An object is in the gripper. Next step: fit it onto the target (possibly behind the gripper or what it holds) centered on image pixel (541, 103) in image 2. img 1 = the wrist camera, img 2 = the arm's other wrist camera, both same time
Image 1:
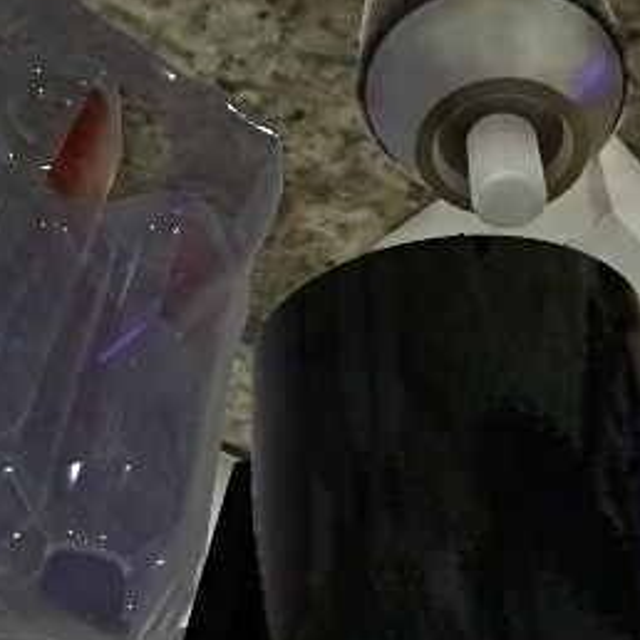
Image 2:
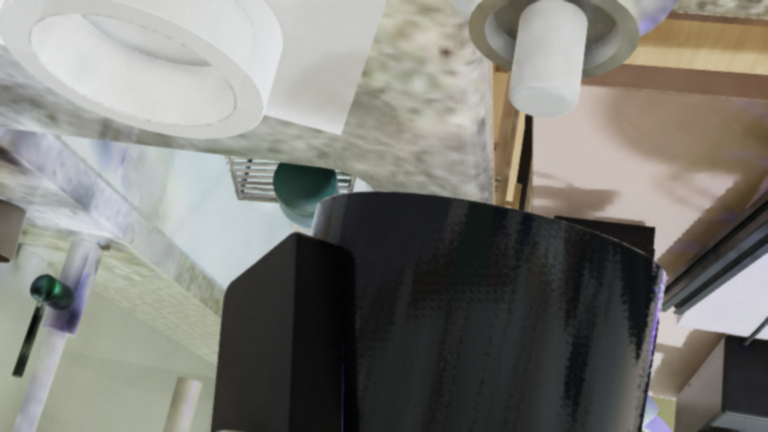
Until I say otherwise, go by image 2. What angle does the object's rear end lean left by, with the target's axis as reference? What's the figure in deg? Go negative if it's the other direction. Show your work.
Leading end at [485, 247]
20 mm back along its center line: [458, 380]
If it were straight, that would be at [463, 379]
The difference has a component of 5.9 px left
At about 7.03 px/mm, that's 5.9 / 7.03 = 0.8 mm
Its rear end leans asin(0.8 / 20) = 2° that way, so its leading end points right
Final answer: 2
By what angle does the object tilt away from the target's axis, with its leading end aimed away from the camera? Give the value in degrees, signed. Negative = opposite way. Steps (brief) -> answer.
Leading end at [485, 247]
20 mm back along its center line: [458, 380]
If it were straight, that would be at [463, 379]
The difference has a component of 3.3 px farther from the camera
At about 1.26 px/mm, that's 3.3 / 1.26 = 2.6 mm
Its rear end leans asin(2.6 / 20) = 7° that way, so its leading end points closer to the camera
Final answer: -7
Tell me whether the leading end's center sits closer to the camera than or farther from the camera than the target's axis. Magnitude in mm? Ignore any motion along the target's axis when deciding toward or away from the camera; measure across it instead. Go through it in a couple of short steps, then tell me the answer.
Image 2: leading end at [485, 247], target at [541, 103]
Image 1: leading end at [451, 363], target at [509, 205]
Let g be the gap along the axis, d the offset away from image 2's camera, and s the offset to the right in image 2
s ≈ -5.4 mm
In image 2 it looks 22.2 mm out along the axis: 0.87 g + 0.5 d + 0.01 s = 22.2
In image 1 it looks -9.8 mm across the axis (right is positive): 0.77 d + 0.64 s = -9.8
Solving: g = 30.3 mm, d = -8.2 mm
Final answer: closer, 8.2 mm
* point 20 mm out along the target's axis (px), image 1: [520, 300]
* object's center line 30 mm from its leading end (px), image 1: [481, 586]
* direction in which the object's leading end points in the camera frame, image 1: [-0.12, -0.88, 0.45]
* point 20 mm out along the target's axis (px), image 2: [526, 209]
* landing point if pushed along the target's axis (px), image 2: [513, 74]
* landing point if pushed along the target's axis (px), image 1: [446, 207]
